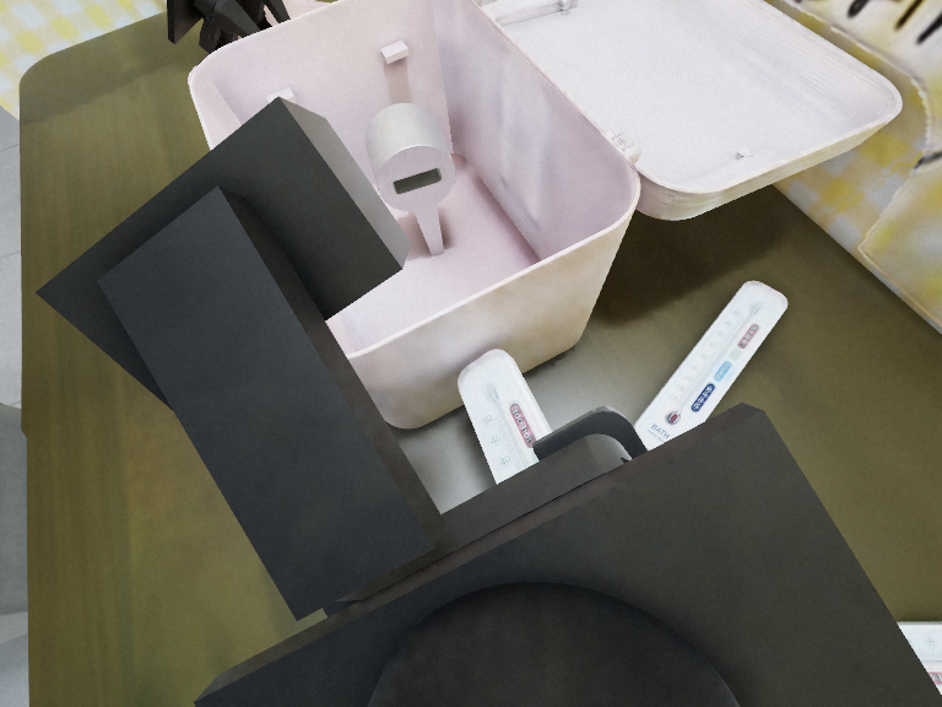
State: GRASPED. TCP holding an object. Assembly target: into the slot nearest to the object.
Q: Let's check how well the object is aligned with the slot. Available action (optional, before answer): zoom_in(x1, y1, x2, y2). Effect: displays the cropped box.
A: zoom_in(260, 40, 680, 460)
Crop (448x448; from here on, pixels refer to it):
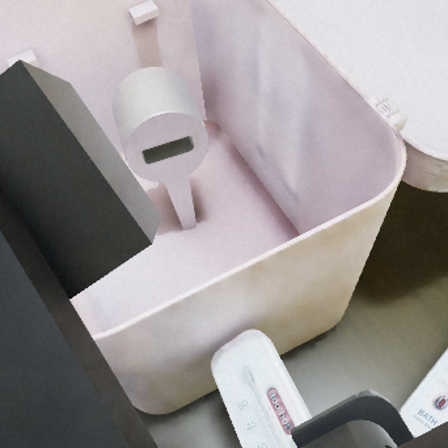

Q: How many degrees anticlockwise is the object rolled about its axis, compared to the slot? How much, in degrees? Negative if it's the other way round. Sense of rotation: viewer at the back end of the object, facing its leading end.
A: +22

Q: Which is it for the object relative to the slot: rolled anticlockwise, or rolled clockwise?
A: anticlockwise
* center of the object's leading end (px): (235, 343)
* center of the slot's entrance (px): (168, 150)
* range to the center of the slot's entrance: 27.4 cm
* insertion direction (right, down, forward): [-0.30, -0.87, 0.40]

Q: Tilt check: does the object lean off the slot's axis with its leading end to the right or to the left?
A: left

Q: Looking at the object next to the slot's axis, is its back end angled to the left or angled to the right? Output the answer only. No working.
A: right
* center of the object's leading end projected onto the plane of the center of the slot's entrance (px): (168, 152)
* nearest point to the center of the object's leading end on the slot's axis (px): (235, 342)
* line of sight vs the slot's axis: 43°
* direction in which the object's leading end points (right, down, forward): [-0.33, -0.73, 0.60]
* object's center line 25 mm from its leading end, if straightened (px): (253, 393)

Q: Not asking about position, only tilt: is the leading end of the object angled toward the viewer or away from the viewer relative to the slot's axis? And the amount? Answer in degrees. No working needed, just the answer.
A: away, 13°

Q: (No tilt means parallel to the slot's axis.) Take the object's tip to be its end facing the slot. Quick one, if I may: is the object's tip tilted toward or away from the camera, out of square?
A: Away

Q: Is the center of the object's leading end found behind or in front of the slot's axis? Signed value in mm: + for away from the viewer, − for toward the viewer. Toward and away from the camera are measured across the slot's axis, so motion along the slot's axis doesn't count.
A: +2

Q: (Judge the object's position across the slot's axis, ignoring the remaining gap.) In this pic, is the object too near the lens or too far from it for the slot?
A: Too far
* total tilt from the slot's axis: 14°
